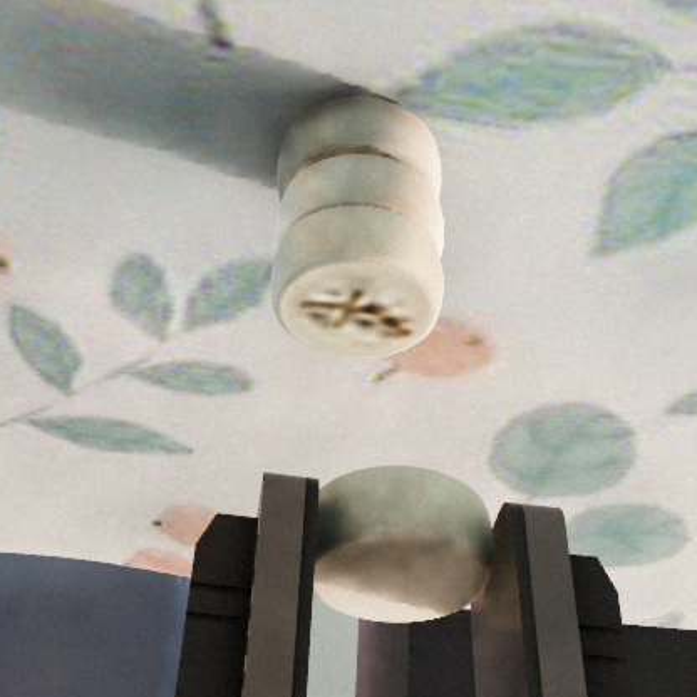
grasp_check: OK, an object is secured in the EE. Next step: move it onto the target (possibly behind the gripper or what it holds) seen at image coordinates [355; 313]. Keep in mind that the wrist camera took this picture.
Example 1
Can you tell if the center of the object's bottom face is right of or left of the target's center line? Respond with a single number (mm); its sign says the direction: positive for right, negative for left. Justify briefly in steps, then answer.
Leading end at [396, 514], target at [355, 313]
Gap along the axis ≈ 32.3 mm
Pushed straight on, it lands at [402, 316]
Its miss has a component of 47.2 px right
Scale that way ≈ 7.01 px/mm
Offset = 47.2 / 7.01 = 6.7 mm
=> +6.7

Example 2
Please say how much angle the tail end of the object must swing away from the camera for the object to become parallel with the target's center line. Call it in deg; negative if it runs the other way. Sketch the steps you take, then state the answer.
Leading end at [396, 514]
10 mm back along its center line: [395, 580]
If it were straight, that would be at [394, 583]
The difference has a component of 2.6 px closer to the camera
At about 3.46 px/mm, that's 2.6 / 3.46 = 0.8 mm
Its tail end leans asin(0.8 / 10) = 5° that way, so its leading end points farther from the camera
=> +5

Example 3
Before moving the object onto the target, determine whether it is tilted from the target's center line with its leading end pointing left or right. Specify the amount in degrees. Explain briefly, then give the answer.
Leading end at [396, 514]
10 mm back along its center line: [395, 580]
If it were straight, that would be at [394, 583]
The difference has a component of 1.0 px right
At about 7.91 px/mm, that's 1.0 / 7.91 = 0.1 mm
Its tail end leans asin(0.1 / 10) = 1° that way, so its leading end points left
=> Left, 1 degree

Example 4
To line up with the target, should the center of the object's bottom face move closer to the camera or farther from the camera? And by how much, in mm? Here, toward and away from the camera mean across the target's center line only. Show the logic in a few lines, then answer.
Leading end at [396, 514], target at [355, 313]
Gap along the axis ≈ 32.3 mm
Pushed straight on, it lands at [402, 316]
Its miss has a component of 1.0 px farther from the camera
Scale that way ≈ 4.33 px/mm
Offset = 1.0 / 4.33 = 0.2 mm
=> Closer, 0.2 mm
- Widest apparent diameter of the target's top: 167 px
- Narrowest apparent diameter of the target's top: 104 px
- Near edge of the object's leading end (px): [400, 460]
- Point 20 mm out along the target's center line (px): [349, 431]
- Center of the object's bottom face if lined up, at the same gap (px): [345, 511]
